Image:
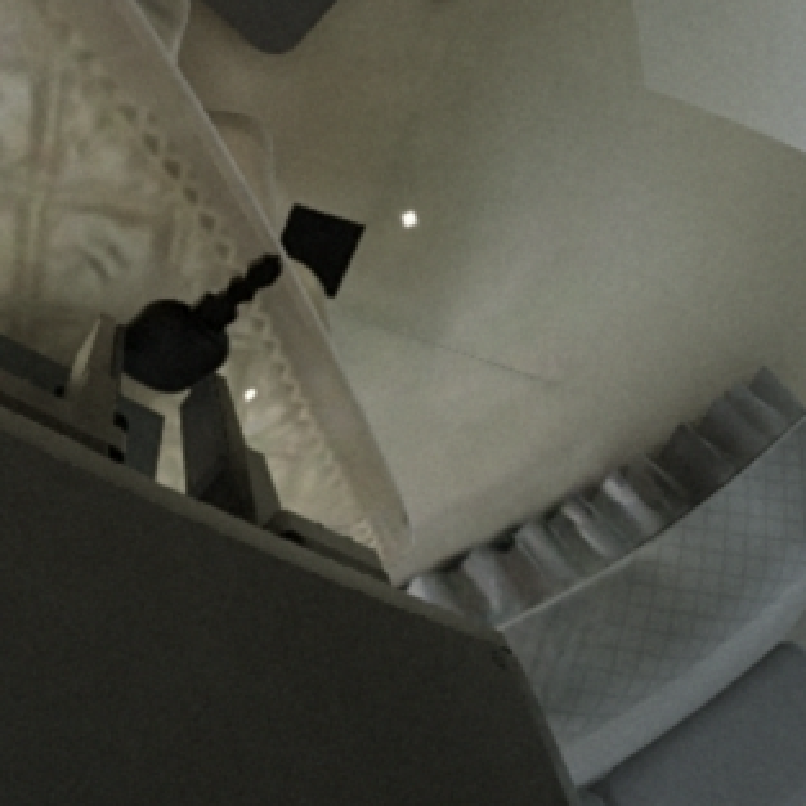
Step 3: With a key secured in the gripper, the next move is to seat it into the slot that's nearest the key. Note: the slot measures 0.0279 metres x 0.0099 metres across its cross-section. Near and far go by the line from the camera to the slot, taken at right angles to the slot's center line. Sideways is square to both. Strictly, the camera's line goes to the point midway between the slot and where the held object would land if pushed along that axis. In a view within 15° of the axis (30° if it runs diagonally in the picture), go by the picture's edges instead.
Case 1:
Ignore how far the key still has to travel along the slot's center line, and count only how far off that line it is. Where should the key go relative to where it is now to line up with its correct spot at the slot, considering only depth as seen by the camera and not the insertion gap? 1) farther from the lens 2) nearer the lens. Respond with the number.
2

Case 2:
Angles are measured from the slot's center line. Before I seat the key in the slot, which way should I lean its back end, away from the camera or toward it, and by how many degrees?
Away from the camera, by 7 degrees.

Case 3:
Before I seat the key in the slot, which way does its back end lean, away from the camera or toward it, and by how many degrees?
Toward the camera, by 7 degrees.

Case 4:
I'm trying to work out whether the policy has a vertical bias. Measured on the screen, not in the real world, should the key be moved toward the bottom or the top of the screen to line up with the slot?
Bottom

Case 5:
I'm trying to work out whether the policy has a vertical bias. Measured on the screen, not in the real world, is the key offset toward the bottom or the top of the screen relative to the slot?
Top

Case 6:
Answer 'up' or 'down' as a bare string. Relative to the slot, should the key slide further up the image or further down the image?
down

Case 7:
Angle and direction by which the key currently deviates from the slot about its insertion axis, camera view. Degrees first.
7° clockwise

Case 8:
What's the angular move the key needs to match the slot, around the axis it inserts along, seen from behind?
7 degrees counterclockwise
